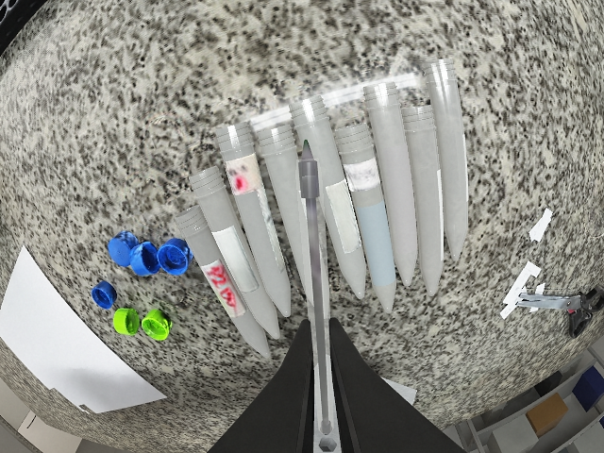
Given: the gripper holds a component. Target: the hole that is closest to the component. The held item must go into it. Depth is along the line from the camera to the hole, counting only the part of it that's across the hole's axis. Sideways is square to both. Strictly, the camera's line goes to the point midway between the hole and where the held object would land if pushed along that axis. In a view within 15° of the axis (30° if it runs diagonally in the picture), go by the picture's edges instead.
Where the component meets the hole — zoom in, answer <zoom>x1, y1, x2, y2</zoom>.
<zoom>260, 353, 360, 453</zoom>
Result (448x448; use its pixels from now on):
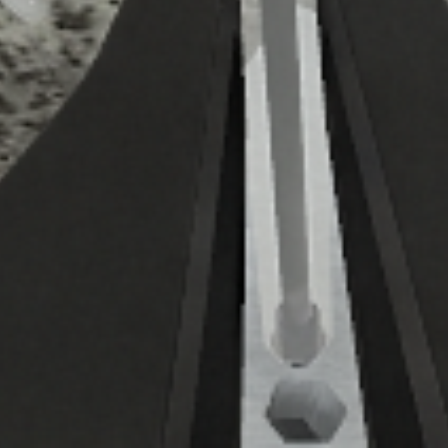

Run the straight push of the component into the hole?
Not yet. Tilt the component's tail end 13° right, pivoting on its leading end. Move the component 4 mm right and 2 mm towards the camera. Then guide it straight in.

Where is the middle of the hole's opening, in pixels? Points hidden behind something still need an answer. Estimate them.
[304, 410]

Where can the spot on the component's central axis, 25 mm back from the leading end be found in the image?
[292, 235]

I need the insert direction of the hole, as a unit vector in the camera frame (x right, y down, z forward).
[-0.11, 0.92, 0.37]

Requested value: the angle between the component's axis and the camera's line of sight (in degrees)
31

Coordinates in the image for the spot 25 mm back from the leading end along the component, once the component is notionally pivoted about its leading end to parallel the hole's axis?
[338, 252]
